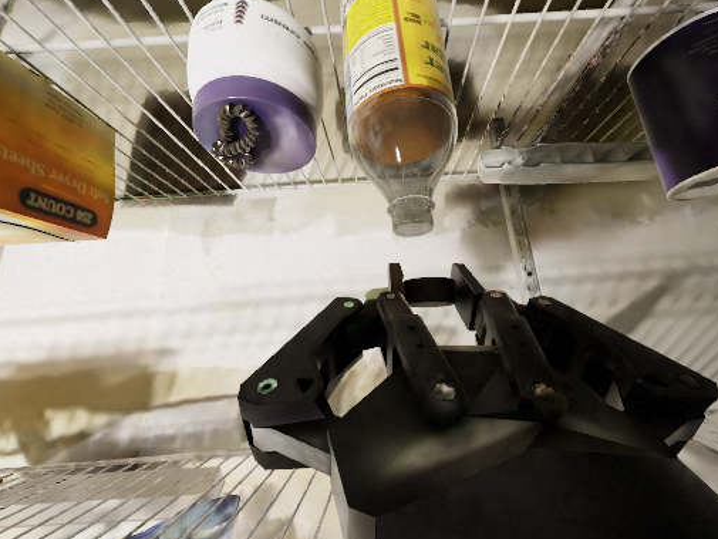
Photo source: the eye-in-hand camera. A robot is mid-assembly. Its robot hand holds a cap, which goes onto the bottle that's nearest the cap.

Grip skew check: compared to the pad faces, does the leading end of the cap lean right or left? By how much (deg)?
0 degrees
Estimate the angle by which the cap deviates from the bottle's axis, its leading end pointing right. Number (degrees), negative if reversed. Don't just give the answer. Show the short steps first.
Leading end at x=428, y=282
10 mm back along its center line: x=429, y=299
If it were straight, that would be at x=430, y=299
The difference has a component of 1.1 px left
At about 1.82 px/mm, that's 1.1 / 1.82 = 0.6 mm
Its rear end leans asin(0.6 / 10) = 3° that way, so its leading end points right
Final answer: 3
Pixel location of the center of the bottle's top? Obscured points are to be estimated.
x=413, y=230
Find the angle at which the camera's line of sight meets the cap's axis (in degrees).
79
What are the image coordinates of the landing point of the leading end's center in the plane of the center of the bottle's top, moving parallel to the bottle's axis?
x=422, y=230
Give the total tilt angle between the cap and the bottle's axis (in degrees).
3
